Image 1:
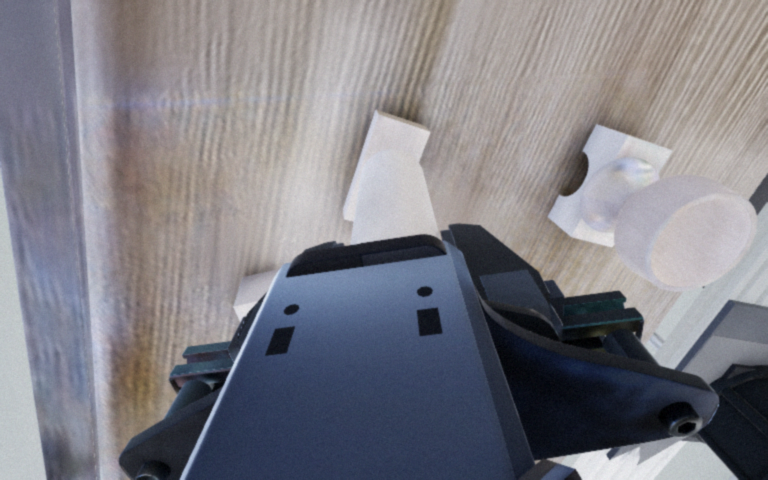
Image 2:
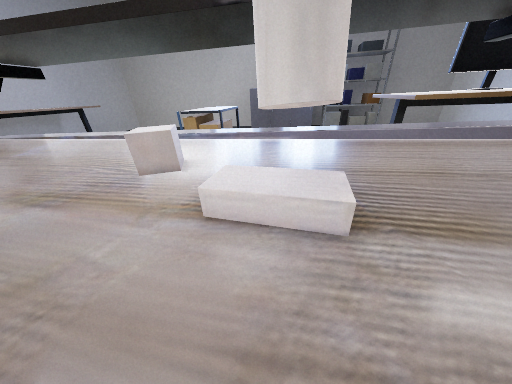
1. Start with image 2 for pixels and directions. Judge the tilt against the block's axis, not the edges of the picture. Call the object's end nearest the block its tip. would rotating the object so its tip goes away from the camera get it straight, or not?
yes
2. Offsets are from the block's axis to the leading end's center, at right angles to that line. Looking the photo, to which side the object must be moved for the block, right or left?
Left
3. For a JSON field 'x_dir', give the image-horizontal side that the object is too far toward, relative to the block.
right
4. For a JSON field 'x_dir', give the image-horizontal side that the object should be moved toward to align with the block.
left
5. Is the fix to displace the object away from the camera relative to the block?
No
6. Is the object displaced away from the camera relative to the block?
Yes
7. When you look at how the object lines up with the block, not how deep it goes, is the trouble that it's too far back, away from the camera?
Yes
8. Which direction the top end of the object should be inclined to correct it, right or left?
It should be inclined to the right.
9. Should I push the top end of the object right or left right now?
Right
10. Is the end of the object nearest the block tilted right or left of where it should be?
right
